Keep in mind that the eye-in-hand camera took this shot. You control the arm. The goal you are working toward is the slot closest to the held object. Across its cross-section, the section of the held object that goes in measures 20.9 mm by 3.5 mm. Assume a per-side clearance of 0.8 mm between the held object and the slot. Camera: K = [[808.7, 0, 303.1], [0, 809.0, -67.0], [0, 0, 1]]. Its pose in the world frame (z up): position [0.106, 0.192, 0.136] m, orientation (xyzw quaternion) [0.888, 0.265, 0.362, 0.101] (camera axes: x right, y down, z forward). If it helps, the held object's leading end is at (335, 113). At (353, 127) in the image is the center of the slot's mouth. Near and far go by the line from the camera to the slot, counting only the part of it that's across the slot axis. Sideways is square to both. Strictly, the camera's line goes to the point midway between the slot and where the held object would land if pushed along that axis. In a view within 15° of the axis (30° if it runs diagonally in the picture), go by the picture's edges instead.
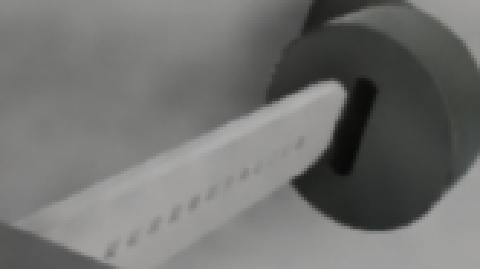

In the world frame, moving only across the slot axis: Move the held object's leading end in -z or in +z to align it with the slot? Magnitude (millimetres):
4.0 mm +z

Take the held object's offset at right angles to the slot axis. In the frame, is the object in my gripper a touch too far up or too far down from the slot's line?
up

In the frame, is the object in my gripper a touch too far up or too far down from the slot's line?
up

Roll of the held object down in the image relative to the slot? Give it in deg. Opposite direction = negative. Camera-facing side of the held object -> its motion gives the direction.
3

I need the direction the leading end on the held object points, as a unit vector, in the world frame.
[0.87, 0.37, -0.33]

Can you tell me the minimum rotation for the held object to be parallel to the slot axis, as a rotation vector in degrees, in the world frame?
[0, 1, 0]

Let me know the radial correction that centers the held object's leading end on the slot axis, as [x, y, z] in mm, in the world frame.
[1.9, -0.6, 4.0]

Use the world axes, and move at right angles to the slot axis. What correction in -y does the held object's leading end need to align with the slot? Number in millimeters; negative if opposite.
0.6

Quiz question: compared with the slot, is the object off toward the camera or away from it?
Away from it

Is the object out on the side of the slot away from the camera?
Yes

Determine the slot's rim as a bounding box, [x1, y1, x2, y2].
[327, 74, 379, 179]

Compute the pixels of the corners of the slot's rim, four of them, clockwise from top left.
(358, 74), (379, 85), (348, 179), (327, 167)

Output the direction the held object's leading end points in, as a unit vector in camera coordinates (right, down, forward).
[0.52, -0.09, 0.85]

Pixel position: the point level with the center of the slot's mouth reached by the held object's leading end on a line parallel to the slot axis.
(337, 112)

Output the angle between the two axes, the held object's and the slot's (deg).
1
